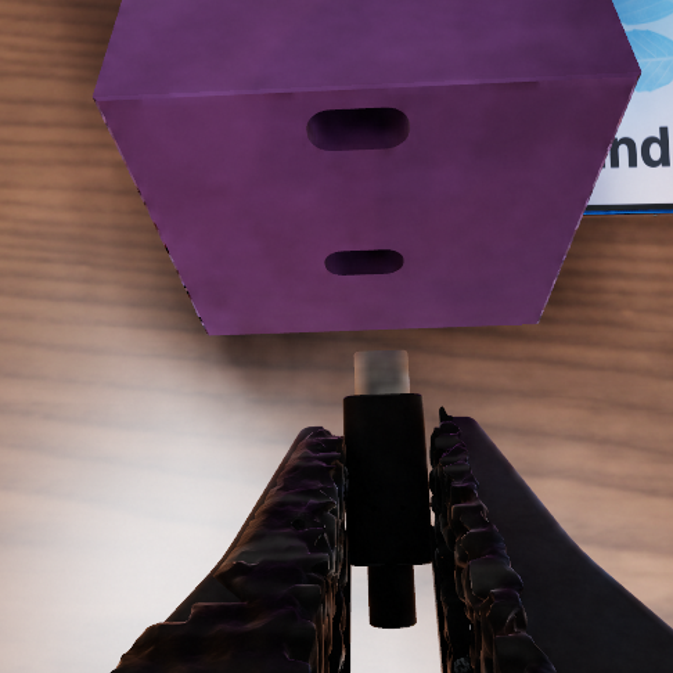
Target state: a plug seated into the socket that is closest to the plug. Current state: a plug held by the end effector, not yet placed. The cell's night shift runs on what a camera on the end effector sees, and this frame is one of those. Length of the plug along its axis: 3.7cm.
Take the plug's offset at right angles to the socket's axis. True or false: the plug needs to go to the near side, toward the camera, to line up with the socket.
True
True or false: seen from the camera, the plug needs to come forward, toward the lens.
True
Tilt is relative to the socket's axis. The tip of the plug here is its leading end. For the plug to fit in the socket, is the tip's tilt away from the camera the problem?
No
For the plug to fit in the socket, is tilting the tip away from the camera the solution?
Yes
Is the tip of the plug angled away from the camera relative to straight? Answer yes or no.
no
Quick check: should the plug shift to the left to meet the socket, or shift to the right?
It should shift to the left.
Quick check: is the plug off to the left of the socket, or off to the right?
It's off to the right.
